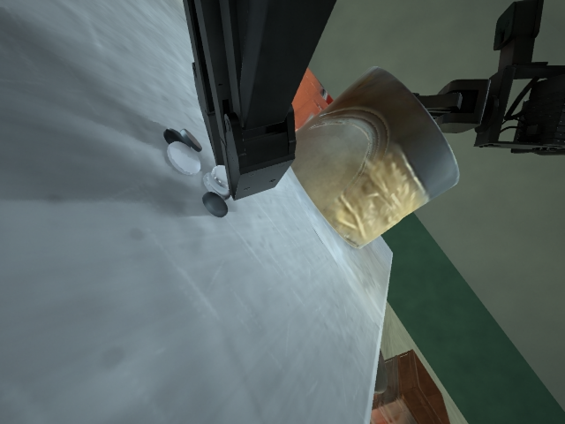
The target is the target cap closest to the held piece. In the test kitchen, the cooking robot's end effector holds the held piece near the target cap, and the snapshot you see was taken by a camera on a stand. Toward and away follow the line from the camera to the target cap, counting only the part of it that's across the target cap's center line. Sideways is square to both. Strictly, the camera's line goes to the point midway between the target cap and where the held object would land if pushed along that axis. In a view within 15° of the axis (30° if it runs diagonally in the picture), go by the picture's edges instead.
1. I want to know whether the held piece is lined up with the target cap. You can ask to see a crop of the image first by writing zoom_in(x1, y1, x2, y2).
zoom_in(170, 130, 270, 230)
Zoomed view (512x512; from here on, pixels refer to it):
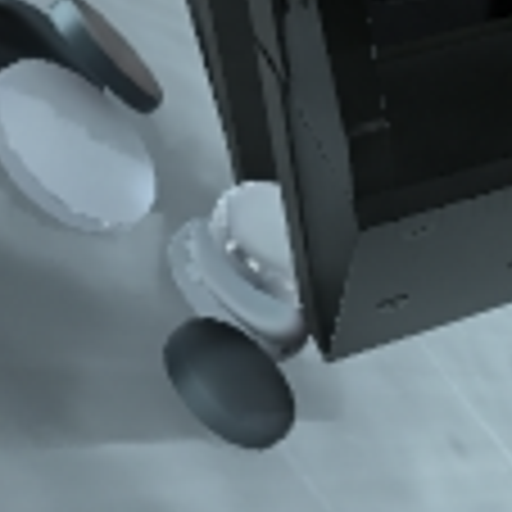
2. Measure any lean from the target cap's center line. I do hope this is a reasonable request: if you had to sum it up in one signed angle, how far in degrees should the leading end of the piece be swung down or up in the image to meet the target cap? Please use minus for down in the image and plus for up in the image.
+15°
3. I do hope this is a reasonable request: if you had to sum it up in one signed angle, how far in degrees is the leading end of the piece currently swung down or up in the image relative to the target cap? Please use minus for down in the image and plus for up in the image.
-15°
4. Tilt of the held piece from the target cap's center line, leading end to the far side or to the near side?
Far side
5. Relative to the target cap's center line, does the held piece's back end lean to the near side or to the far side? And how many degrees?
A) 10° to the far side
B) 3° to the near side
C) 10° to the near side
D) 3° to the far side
C
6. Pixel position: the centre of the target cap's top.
(252, 280)
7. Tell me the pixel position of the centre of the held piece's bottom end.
(291, 252)
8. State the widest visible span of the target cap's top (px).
172 px
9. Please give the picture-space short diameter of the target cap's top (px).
77 px
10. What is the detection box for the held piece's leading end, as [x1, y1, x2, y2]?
[209, 195, 367, 313]
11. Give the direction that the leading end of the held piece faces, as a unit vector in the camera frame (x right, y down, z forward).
[-0.54, 0.65, 0.54]
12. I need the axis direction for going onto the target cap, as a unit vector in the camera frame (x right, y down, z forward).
[-0.76, 0.55, 0.34]
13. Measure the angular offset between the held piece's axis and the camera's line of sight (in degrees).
56°
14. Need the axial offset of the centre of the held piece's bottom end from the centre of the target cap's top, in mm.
5.7 mm
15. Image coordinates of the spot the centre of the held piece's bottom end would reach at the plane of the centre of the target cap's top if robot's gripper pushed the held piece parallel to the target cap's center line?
(257, 282)
